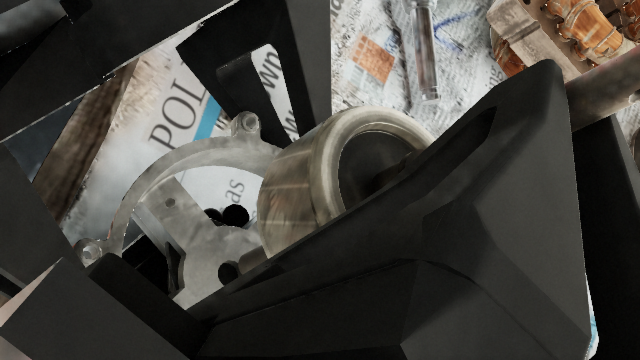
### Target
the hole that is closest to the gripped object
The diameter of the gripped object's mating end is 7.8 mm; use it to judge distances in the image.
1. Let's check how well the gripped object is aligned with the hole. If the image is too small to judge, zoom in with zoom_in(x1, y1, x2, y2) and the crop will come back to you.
zoom_in(190, 220, 290, 320)
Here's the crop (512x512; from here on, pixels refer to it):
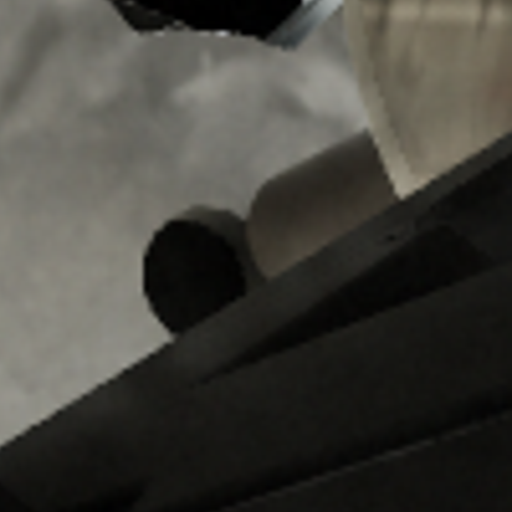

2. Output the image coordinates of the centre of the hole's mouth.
[209, 276]

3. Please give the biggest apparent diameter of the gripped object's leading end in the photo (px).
134 px

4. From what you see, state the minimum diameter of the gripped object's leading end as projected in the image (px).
112 px

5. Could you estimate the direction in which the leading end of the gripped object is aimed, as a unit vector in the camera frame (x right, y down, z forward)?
[-0.57, 0.34, 0.75]

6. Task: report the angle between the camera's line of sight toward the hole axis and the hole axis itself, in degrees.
24.3°

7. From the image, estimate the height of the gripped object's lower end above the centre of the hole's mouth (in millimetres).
6.5 mm

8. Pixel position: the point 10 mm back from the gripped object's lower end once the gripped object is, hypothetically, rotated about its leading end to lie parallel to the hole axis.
[379, 204]

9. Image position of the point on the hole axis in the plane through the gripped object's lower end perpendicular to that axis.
[253, 258]

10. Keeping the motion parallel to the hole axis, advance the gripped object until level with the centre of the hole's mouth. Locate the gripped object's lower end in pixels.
[261, 252]

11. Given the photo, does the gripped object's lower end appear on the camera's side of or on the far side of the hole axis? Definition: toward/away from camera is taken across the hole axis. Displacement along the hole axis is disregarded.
Far side

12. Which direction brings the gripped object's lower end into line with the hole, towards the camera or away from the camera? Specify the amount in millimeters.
Towards, 3.7 mm

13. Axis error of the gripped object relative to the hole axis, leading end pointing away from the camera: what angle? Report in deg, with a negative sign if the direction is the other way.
-7.3

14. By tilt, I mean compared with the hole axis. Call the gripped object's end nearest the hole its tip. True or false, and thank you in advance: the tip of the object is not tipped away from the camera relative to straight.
True

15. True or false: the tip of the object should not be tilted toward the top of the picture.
False

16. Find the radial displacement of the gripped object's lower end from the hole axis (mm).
3.7 mm
